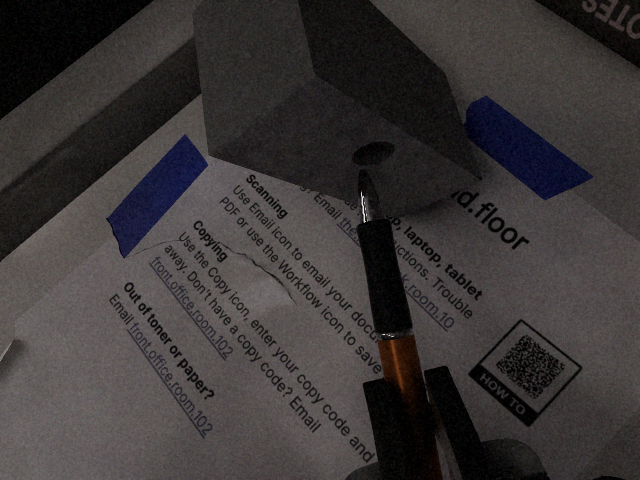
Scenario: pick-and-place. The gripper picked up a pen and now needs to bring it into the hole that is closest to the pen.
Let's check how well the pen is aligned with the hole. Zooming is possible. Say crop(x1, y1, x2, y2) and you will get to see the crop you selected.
crop(240, 80, 480, 320)
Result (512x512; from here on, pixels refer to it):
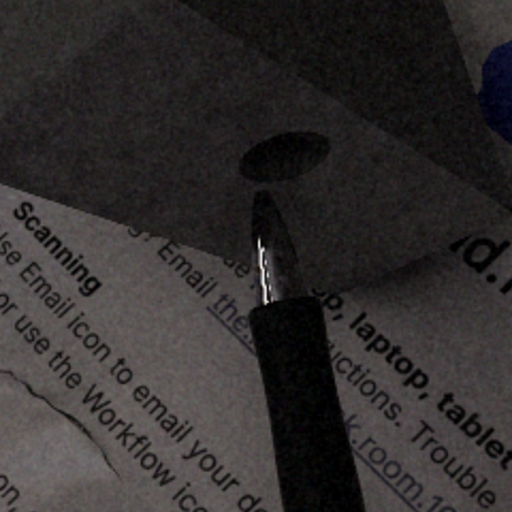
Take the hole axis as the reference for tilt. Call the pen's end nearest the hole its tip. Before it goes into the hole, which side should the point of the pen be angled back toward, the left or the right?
It should be angled back toward the left.
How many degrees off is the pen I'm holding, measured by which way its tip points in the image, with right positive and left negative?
3°
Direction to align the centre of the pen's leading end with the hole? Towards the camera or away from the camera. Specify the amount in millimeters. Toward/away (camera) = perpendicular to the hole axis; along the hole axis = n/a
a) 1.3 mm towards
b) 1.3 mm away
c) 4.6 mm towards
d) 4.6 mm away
c
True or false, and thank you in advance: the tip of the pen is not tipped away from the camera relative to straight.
True
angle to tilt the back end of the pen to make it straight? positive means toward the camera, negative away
+13°
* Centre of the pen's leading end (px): [261, 192]
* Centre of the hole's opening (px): [284, 158]
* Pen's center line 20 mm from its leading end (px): [286, 316]
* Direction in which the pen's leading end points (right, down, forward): [-0.18, -0.98, 0.11]
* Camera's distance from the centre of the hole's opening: 14.6 cm
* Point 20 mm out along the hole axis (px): [315, 276]
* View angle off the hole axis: 61°
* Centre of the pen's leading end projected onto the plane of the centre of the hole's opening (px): [258, 180]
